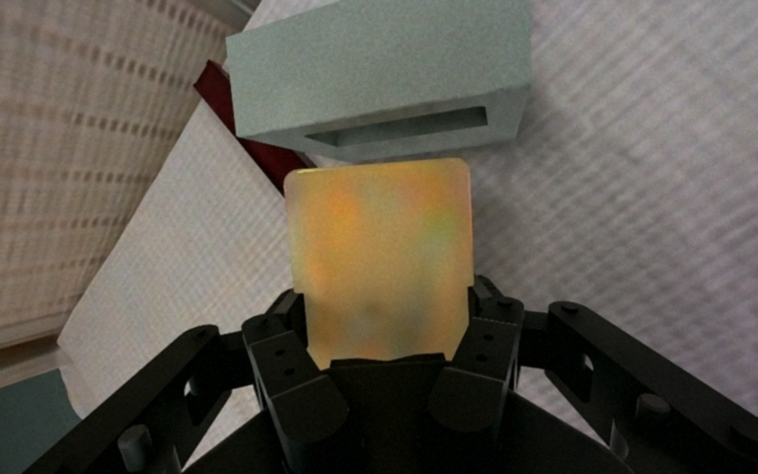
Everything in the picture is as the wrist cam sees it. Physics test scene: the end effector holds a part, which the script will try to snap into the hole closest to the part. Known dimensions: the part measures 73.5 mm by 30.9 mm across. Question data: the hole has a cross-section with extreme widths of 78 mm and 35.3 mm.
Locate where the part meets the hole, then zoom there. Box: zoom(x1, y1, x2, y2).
zoom(180, 0, 630, 450)
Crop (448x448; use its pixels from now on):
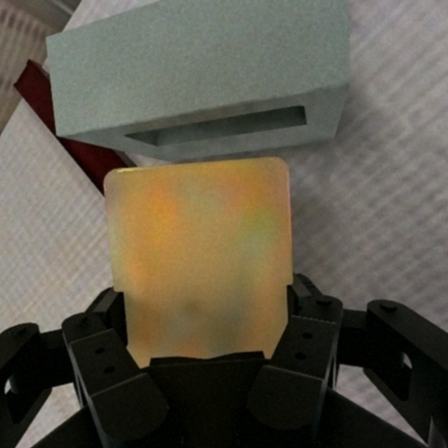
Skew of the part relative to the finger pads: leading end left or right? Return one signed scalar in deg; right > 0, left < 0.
0
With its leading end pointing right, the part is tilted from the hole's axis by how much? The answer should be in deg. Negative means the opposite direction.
0
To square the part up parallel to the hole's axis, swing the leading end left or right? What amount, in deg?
0°
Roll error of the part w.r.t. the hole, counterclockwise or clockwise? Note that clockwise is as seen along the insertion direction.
Clockwise
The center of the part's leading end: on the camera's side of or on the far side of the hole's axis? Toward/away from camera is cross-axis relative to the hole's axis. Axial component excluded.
Camera's side
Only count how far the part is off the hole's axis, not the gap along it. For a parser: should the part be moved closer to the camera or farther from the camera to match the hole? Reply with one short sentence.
It should be moved farther from the camera.
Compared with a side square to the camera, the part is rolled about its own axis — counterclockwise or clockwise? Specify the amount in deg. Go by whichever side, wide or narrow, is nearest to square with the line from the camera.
4° counterclockwise
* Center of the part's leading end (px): x=195, y=166
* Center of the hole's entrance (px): x=215, y=129
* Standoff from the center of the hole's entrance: 16.7 mm
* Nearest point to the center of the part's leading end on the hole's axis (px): x=218, y=167
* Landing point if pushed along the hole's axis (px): x=193, y=126
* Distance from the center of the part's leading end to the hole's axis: 13.9 mm
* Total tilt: 1°
